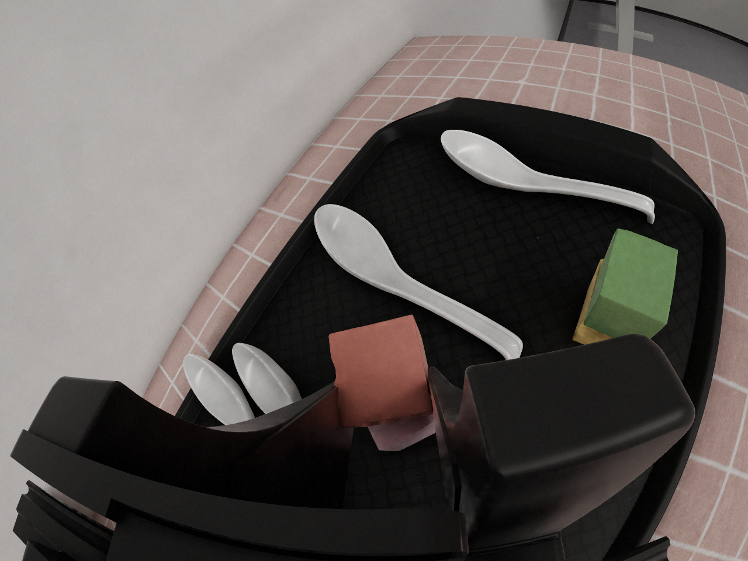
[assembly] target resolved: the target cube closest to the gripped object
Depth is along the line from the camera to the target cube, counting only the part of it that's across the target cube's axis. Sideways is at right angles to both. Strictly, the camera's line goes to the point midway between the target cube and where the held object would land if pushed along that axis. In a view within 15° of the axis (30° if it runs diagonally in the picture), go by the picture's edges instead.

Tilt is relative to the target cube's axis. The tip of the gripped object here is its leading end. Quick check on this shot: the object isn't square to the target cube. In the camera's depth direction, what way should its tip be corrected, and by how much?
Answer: Toward the camera, 8°
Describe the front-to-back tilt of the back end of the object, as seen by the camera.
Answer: Leaning toward the camera
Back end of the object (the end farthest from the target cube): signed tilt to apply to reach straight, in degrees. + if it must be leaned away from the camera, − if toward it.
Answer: 8°
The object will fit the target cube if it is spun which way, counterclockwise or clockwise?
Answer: counterclockwise
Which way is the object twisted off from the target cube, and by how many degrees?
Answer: Clockwise, 17°
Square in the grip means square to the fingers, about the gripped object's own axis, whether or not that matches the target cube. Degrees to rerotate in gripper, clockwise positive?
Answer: +6°
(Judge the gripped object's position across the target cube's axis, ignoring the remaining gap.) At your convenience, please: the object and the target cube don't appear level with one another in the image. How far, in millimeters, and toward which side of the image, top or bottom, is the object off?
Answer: Toward the top, 8.3 mm
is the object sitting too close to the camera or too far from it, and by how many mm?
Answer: too far from the camera, 3.5 mm
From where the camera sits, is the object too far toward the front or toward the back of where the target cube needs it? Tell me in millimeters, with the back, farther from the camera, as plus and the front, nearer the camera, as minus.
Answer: +3.5 mm
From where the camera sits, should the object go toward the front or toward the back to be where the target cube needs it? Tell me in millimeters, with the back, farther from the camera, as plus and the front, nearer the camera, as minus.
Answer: -3.5 mm
